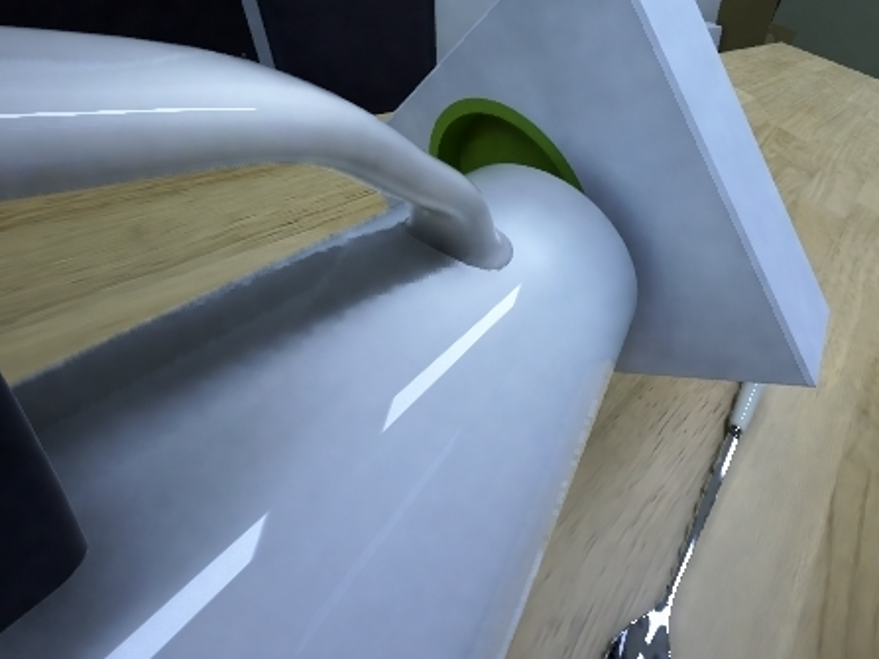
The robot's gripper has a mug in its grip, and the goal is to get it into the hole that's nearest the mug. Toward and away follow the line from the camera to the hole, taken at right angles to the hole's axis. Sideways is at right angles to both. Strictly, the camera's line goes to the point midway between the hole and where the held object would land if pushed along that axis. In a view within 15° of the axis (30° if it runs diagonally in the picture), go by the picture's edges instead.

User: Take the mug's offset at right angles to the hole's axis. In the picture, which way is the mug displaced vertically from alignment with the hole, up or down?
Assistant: Down
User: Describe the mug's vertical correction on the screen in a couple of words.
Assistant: Move it up
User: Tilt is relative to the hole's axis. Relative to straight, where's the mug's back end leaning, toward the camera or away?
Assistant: It's leaning toward the camera.
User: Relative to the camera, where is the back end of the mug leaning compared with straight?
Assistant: Toward the camera
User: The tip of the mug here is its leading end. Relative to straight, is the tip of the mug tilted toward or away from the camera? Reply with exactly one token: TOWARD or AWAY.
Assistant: AWAY
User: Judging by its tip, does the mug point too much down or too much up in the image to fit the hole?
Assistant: up
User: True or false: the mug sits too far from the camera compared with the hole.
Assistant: False
